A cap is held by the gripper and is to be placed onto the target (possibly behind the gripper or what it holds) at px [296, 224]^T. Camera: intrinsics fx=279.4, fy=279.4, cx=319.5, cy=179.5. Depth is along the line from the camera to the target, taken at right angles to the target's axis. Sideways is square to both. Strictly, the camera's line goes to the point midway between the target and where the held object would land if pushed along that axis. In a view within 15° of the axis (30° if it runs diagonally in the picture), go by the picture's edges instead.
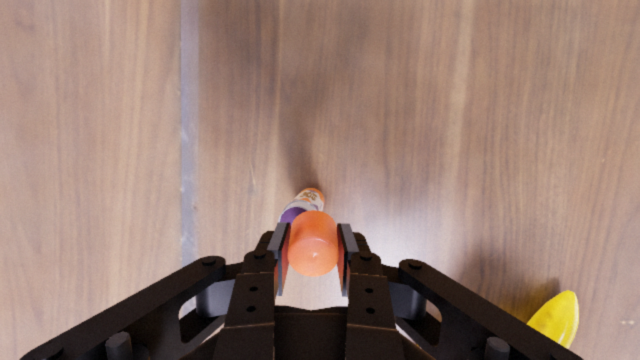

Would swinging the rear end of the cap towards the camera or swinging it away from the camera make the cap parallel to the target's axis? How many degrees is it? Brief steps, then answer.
Leading end at (313, 230)
20 mm back along its center line: (313, 251)
If it were straight, that would be at (310, 240)
The difference has a component of 10.0 px away from the camera
At about 1.86 px/mm, that's 10.0 / 1.86 = 5.4 mm
Its rear end leans asin(5.4 / 20) = 16° that way, so its leading end points towards the camera
Answer: towards, 16°

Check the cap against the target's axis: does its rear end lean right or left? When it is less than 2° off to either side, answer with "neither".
right

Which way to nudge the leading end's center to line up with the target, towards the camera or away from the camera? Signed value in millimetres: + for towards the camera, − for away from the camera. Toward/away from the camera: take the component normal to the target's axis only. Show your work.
Leading end at (313, 230), target at (296, 224)
Gap along the axis ≈ 18.1 mm
Pushed straight on, it lands at (316, 222)
Its miss has a component of 10.3 px towards the camera
Scale that way ≈ 1.49 px/mm
Offset = 10.3 / 1.49 = 6.9 mm
Answer: -6.9

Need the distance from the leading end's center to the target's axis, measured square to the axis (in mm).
13.4 mm

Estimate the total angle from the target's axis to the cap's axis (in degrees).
20°
